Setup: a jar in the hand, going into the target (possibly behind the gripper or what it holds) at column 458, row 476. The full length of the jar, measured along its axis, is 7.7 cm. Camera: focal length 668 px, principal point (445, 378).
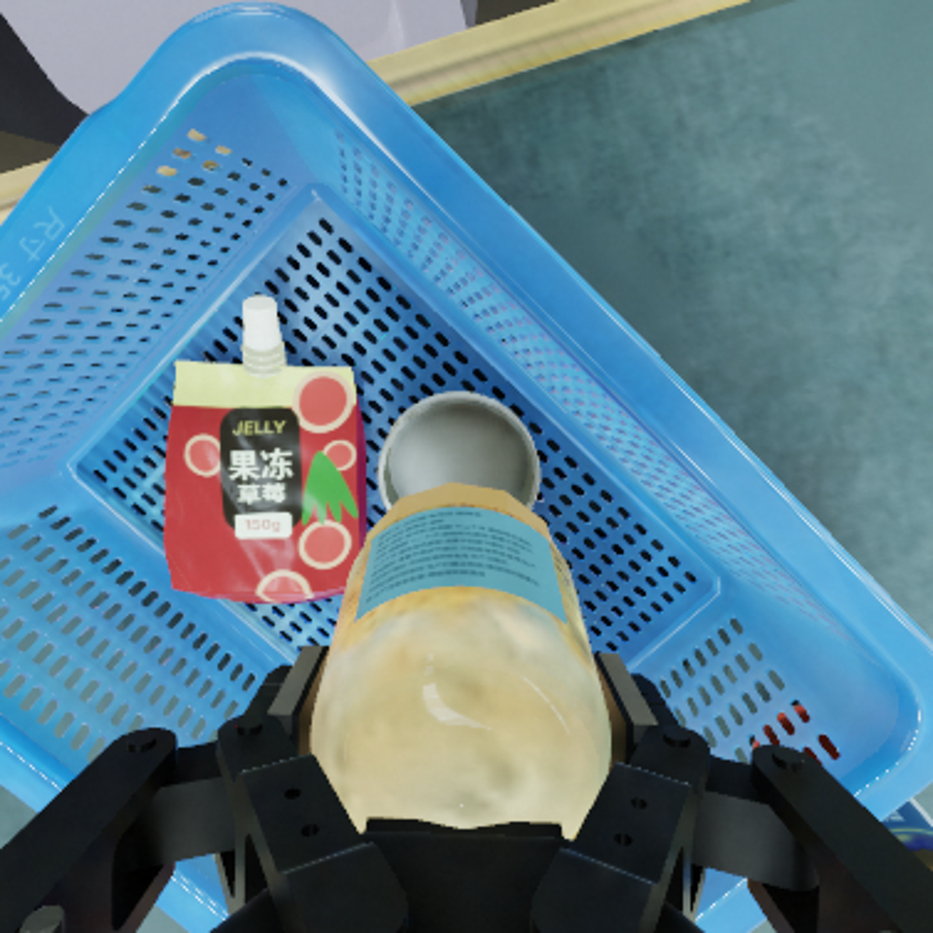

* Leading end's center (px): (460, 572)
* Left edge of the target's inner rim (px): (383, 477)
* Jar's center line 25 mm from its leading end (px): (460, 626)
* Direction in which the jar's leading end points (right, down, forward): [0.02, -0.32, 0.95]
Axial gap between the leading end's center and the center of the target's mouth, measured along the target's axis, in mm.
Hard to tell at this size: roughly 75 to 105 mm. A closer look would settle it.
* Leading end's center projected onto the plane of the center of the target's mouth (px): (459, 484)
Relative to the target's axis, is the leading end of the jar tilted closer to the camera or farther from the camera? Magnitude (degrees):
8° closer
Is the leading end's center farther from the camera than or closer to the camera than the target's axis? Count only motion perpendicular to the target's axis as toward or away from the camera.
Farther
